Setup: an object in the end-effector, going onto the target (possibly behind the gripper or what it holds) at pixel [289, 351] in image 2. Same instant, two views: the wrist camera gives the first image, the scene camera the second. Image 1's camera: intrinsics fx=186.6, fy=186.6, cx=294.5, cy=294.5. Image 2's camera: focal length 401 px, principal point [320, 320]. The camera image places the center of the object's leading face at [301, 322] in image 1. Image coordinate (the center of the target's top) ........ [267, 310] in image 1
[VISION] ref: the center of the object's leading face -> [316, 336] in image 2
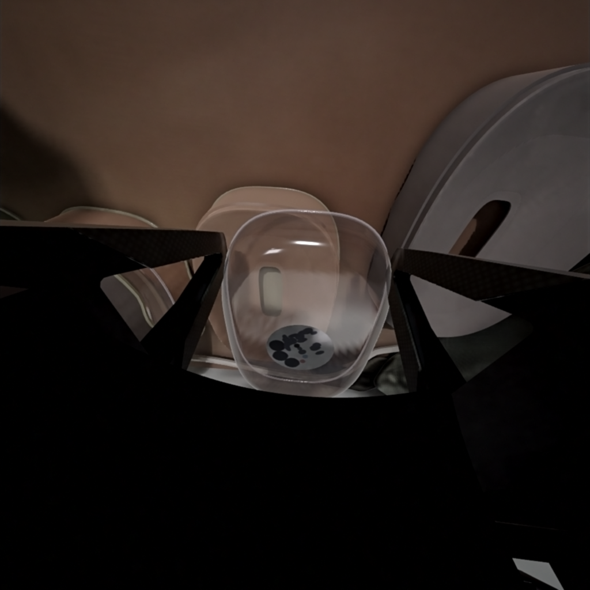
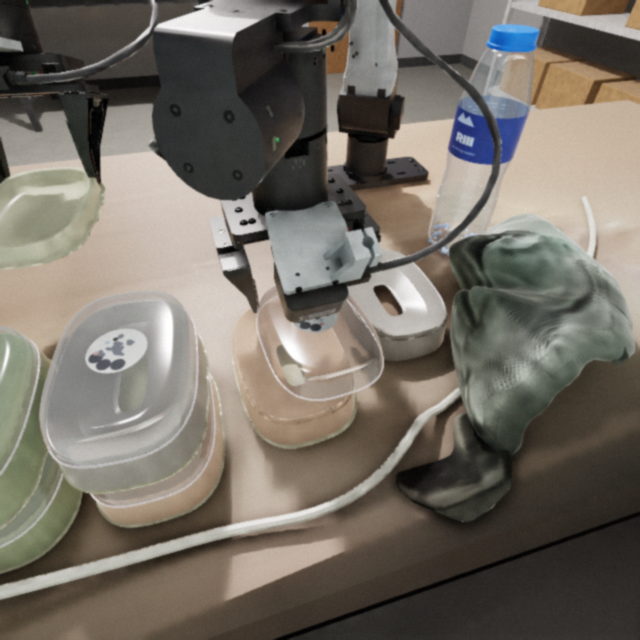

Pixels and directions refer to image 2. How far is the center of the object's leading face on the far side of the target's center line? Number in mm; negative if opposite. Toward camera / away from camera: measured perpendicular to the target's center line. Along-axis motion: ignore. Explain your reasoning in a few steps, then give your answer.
Image 2: leading end at [316, 336], target at [289, 351]
Image 1: leading end at [301, 322], target at [267, 310]
Let g be the gap along the axis, d the offset away from image 2's camera, and s the offset to the right in image 2
s ≈ 23.3 mm
In image 2 it looks 11.0 mm out along the axis: 0.65 g + 0.76 d - 0.04 s = 11.0
In image 1 it looks 2.9 mm out along the axis: 0.71 g - 0.7 d + 0.06 s = 2.9
Solving: g = 9.5 mm, d = 7.5 mm
Answer: 7.5

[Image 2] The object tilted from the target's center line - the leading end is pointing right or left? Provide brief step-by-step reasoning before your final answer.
Leading end at [316, 336]
20 mm back along its center line: [315, 319]
If it were straight, that would be at [316, 320]
The difference has a component of 0.9 px left
At about 1.19 px/mm, that's 0.9 / 1.19 = 0.8 mm
Its back end leans asin(0.8 / 20) = 2° that way, so its leading end points right
Answer: Right

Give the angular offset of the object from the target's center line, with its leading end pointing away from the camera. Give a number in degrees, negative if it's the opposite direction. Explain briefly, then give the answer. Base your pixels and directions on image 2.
If it were straight, the object would be seen about 42° from end-on
It's seen about 46° from end-on
Its back end leans 46 - 42 = 4° away from the camera, so its leading end points toward the camera
Answer: -4
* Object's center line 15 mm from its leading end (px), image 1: [300, 339]
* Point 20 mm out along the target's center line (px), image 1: [261, 332]
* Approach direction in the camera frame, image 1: [0.06, -0.63, 0.77]
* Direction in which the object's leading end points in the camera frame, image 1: [0.07, -0.57, 0.82]
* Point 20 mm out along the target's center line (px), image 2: [288, 335]
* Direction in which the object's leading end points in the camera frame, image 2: [0.03, 0.75, 0.66]
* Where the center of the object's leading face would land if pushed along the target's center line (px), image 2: [316, 343]
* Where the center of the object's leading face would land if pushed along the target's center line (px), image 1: [301, 312]

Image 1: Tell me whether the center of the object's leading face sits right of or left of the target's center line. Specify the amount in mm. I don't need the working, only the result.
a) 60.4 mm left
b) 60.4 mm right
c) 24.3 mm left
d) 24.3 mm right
d

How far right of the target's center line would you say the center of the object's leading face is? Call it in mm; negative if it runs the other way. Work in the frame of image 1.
24.3
